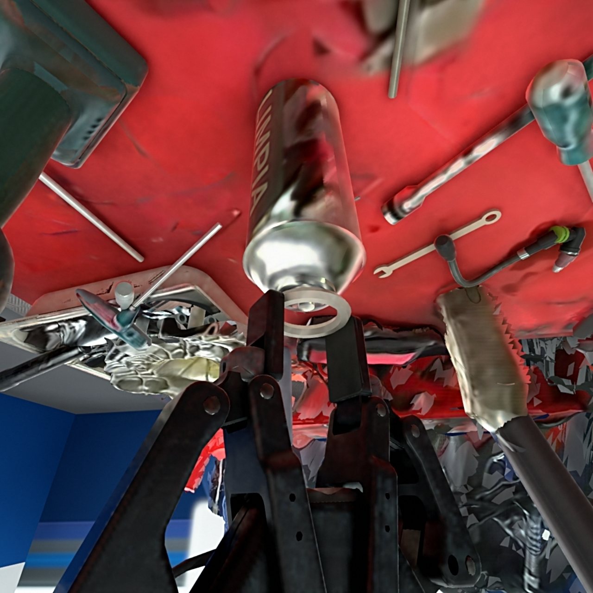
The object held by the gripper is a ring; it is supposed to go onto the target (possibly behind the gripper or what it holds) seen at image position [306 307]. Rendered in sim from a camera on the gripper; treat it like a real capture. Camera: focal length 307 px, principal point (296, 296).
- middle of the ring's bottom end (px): (306, 310)
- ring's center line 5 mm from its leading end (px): (307, 319)
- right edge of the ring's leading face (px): (348, 308)
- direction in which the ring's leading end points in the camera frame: [-0.01, -0.84, 0.55]
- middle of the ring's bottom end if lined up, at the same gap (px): (306, 314)
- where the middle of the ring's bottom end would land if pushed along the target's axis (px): (306, 303)
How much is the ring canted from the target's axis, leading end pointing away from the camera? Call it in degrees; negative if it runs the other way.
1.1
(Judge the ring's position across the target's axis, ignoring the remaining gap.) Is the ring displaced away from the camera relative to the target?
No
